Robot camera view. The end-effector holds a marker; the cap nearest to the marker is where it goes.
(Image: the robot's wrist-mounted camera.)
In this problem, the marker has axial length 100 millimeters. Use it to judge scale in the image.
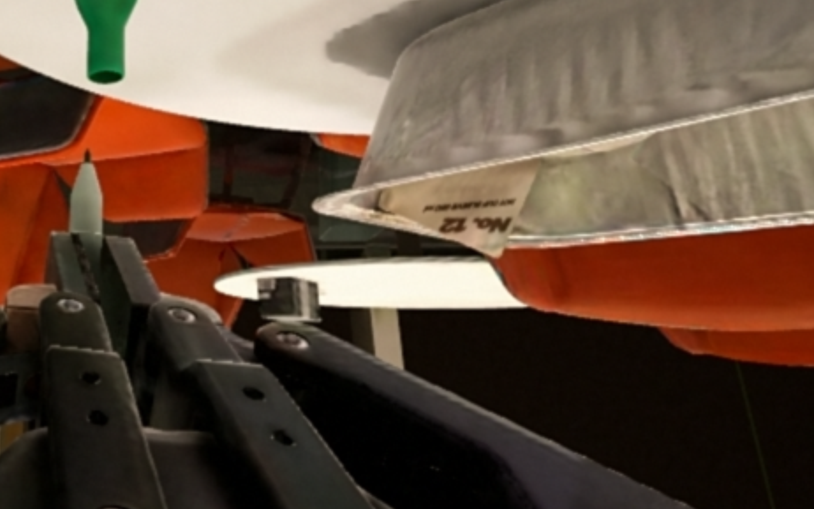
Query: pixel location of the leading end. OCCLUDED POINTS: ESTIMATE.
[87, 147]

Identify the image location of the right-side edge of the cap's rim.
[122, 77]

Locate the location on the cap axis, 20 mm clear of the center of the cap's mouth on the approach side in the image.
[105, 143]

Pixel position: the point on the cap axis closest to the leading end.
[105, 149]

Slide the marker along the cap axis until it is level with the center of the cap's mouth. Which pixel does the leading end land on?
[88, 74]

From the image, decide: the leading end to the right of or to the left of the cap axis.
left

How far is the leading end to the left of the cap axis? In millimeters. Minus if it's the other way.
+5

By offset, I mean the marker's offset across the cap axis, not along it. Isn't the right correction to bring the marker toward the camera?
No
